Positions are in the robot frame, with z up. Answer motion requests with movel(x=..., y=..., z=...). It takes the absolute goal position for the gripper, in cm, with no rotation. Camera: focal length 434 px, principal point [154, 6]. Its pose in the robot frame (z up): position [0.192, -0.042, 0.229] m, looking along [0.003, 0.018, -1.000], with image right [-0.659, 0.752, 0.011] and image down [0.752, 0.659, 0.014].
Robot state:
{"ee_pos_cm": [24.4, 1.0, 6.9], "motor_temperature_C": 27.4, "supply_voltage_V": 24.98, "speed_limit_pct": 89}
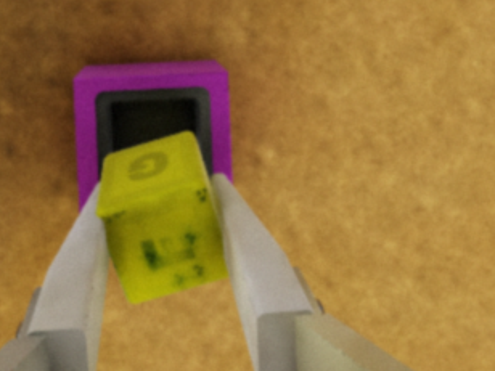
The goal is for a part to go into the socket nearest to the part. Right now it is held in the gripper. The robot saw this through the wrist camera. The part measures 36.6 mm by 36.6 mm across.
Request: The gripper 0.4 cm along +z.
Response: movel(x=24.4, y=1.0, z=7.3)
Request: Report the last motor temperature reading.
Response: 27.4 C
